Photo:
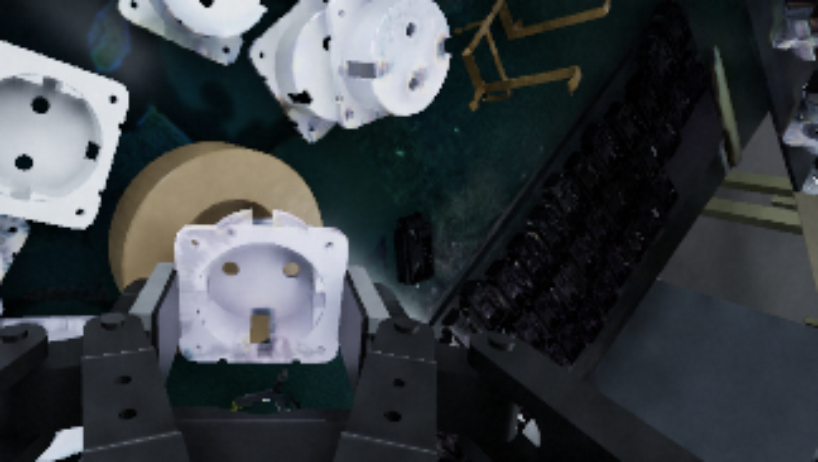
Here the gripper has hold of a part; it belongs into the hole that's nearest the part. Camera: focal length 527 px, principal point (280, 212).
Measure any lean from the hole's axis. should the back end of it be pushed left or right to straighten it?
right

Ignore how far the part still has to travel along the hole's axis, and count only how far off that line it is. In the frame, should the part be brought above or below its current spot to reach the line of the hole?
Below

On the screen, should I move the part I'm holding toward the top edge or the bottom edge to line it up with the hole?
bottom

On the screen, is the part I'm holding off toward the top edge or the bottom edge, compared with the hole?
top

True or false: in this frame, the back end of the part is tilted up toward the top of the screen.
False

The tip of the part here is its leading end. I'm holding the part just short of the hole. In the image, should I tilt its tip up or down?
Down

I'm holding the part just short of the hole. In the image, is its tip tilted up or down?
Up
